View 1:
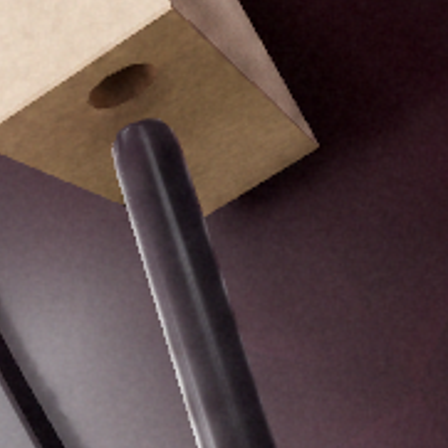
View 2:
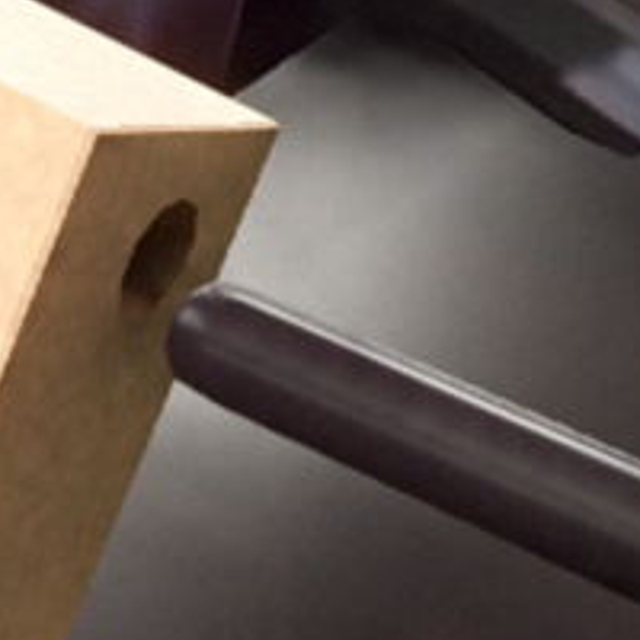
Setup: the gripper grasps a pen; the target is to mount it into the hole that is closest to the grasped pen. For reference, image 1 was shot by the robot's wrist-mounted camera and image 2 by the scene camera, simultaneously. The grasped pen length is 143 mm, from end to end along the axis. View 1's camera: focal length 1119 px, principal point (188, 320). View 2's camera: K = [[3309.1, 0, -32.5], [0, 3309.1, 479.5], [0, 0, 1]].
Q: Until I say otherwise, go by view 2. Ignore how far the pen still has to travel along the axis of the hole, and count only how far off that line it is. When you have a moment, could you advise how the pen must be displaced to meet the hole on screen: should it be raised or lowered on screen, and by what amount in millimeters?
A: Raised, 3.2 mm
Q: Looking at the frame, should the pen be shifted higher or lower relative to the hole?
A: Higher
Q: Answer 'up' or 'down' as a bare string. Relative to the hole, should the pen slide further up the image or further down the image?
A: up
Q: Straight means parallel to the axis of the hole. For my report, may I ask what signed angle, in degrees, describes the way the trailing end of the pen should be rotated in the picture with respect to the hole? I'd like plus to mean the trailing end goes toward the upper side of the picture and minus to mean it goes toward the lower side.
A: -3°
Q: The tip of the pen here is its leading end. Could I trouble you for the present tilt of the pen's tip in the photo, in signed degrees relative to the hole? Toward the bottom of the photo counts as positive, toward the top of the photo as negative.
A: +3°
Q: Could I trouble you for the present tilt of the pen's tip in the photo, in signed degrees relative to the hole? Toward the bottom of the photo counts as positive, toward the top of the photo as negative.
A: +3°
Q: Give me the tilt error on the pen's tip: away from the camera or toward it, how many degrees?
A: Away from the camera, 10°
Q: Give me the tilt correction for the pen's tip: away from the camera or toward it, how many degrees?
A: Toward the camera, 10°
